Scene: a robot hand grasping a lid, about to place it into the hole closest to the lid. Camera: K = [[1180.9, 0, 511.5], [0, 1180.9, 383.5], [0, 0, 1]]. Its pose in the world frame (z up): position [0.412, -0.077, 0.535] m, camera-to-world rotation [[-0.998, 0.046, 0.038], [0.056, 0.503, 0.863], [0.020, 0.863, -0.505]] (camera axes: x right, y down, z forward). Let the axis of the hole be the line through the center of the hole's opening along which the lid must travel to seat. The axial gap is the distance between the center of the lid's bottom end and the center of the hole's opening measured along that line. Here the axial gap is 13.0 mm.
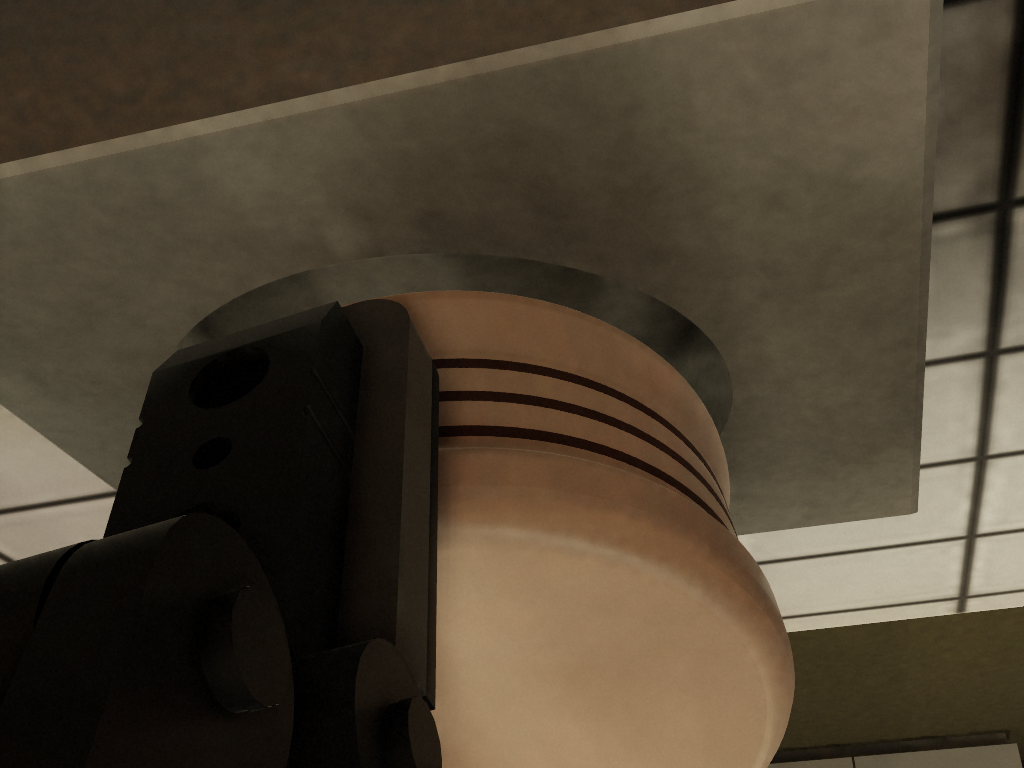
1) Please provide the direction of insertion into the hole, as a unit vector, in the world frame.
[0.00, 0.00, -1.00]
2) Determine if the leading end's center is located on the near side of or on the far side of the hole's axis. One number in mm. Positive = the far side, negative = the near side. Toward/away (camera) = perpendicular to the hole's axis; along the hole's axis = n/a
0
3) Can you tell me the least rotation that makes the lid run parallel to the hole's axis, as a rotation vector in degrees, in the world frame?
[-20, 6, 0]
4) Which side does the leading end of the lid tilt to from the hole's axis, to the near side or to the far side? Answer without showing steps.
far side
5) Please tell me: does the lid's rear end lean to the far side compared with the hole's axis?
no
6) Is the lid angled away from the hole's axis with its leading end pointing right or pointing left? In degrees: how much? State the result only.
3° left
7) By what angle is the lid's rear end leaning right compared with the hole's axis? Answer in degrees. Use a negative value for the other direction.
3
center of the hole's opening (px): [450, 421]
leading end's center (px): [443, 523]
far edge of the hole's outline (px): [449, 531]
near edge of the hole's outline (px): [452, 253]
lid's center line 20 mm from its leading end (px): [453, 667]
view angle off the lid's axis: 46°
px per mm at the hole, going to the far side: 4.0
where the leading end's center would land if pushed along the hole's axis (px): [444, 422]
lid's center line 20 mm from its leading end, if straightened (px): [441, 699]
